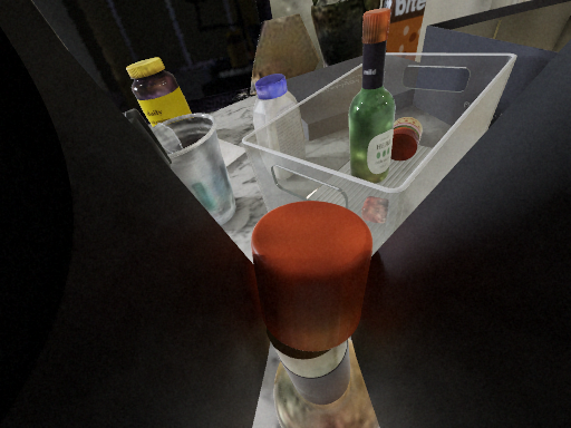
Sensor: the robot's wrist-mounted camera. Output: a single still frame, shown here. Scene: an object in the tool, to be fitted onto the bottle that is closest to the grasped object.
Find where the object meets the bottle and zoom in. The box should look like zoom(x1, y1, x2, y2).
zoom(200, 200, 410, 410)
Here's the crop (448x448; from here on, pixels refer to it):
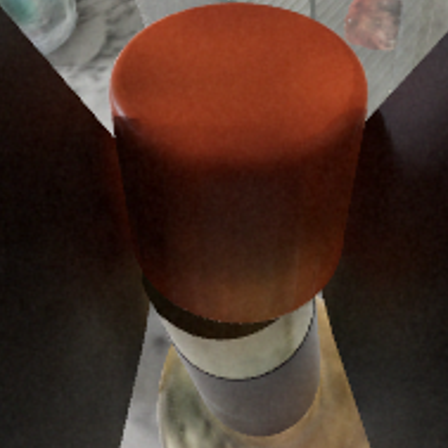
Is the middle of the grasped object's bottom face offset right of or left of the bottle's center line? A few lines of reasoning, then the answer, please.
Leading end at [234, 218], bottle at [221, 244]
Gap along the axis ≈ 5.0 mm
Pushed straight on, it lands at [240, 238]
Its miss has a component of 19.3 px right
Scale that way ≈ 8.43 px/mm
Offset = 19.3 / 8.43 = 2.3 mm
Answer: Right
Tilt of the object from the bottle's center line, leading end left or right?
Left
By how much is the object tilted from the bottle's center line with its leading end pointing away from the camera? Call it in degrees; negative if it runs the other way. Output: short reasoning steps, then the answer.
Leading end at [234, 218]
20 mm back along its center line: [236, 80]
If it were straight, that would be at [206, 110]
The difference has a component of 23.6 px farther from the camera
At about 8.69 px/mm, that's 23.6 / 8.69 = 2.7 mm
Its top leans asin(2.7 / 20) = 8° that way, so its leading end points closer to the camera
Answer: -8
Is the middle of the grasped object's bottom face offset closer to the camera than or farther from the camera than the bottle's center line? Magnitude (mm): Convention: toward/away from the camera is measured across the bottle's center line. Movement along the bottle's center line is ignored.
Farther, 0.1 mm
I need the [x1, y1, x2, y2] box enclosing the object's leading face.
[130, 141, 343, 324]
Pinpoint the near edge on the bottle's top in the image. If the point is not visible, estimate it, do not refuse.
[246, 337]
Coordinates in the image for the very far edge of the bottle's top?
[202, 171]
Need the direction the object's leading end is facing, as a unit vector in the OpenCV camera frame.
[0.05, 0.83, 0.56]
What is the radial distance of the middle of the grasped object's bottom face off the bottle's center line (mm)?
2.3 mm
